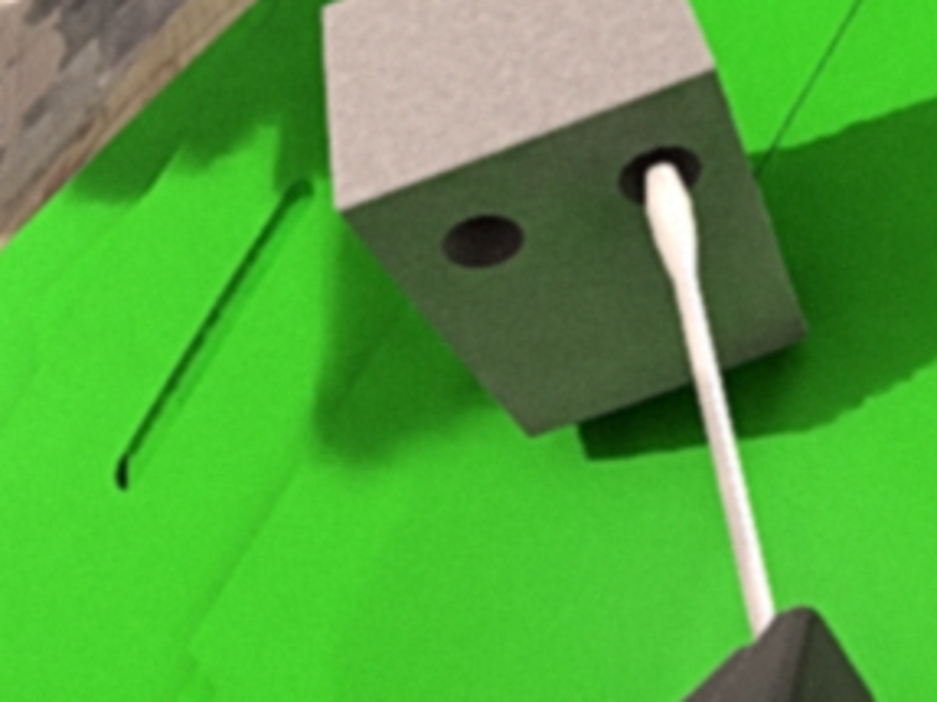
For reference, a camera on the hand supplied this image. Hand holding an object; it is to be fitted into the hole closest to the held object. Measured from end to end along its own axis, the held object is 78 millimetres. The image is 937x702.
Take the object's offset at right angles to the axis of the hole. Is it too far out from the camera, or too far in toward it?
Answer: Too far in toward the camera, 3.9 mm.

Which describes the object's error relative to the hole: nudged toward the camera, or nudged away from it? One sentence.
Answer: It's nudged toward the camera.

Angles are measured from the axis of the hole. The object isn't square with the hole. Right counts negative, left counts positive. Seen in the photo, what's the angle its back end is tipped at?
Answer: 5°
